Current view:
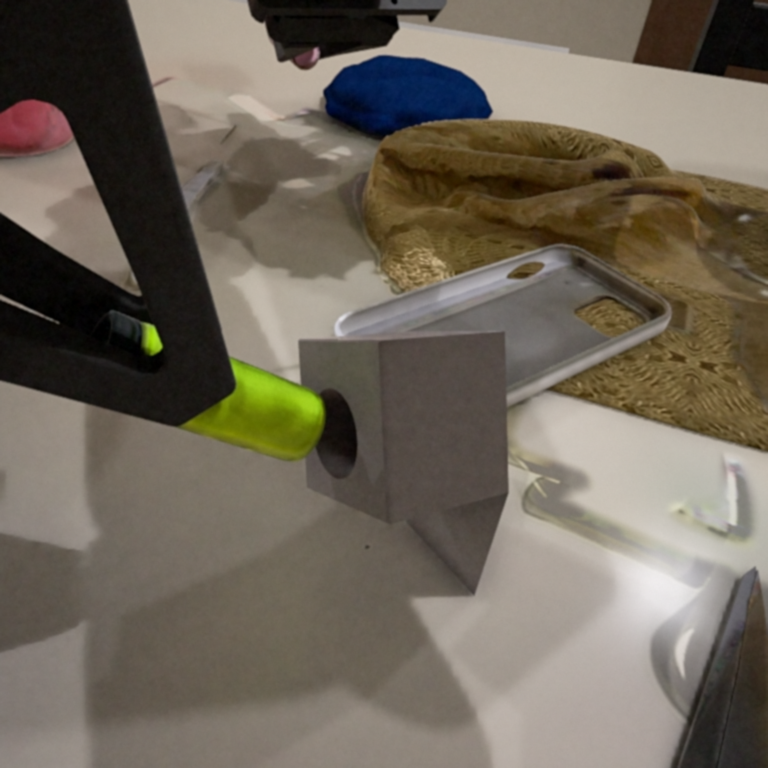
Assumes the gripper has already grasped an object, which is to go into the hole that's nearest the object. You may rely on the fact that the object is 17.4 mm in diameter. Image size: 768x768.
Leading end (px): [305, 427]
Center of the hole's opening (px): [333, 433]
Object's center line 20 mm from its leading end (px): [228, 400]
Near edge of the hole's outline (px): [356, 430]
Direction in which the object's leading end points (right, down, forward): [0.74, 0.33, 0.59]
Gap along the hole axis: 7 mm
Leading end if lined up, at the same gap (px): [305, 438]
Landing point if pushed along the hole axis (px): [333, 423]

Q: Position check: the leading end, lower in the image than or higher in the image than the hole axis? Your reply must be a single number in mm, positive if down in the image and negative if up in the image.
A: -2

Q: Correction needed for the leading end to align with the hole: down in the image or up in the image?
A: Down

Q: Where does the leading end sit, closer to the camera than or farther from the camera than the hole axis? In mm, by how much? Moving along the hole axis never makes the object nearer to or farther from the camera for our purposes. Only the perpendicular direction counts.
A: Closer, 1 mm

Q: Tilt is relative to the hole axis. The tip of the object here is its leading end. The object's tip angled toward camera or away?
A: away

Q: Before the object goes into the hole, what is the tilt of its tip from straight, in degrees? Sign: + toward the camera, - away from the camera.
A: -9°

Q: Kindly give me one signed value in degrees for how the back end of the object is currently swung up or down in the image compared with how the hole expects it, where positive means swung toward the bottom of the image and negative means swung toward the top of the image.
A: -24°

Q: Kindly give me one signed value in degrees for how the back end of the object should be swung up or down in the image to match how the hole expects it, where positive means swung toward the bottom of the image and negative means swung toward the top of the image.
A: +24°
